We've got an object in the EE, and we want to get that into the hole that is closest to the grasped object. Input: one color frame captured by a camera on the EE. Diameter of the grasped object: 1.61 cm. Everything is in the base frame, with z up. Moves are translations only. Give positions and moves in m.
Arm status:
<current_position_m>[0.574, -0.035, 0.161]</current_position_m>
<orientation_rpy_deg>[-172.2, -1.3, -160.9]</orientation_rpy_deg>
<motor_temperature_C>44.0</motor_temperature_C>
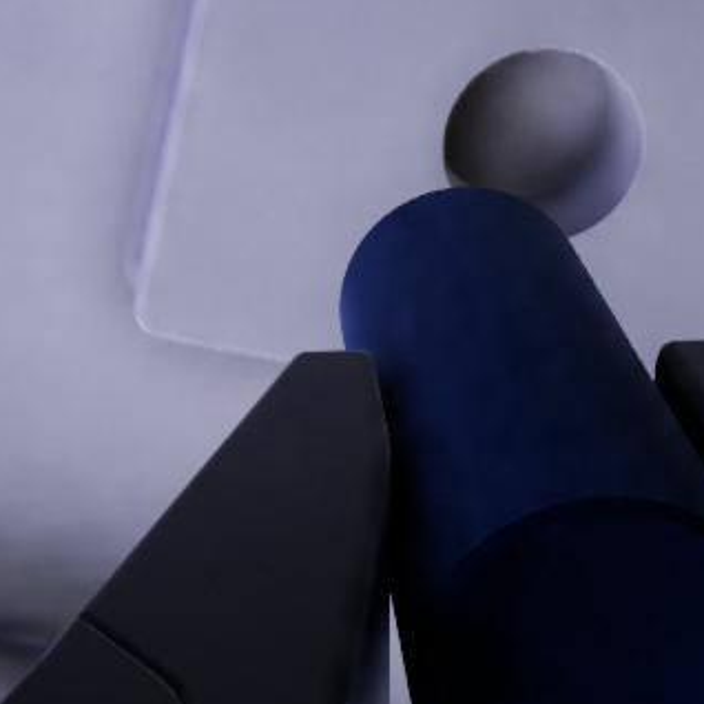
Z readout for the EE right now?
0.161
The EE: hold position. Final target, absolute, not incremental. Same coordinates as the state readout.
[0.574, -0.035, 0.161]
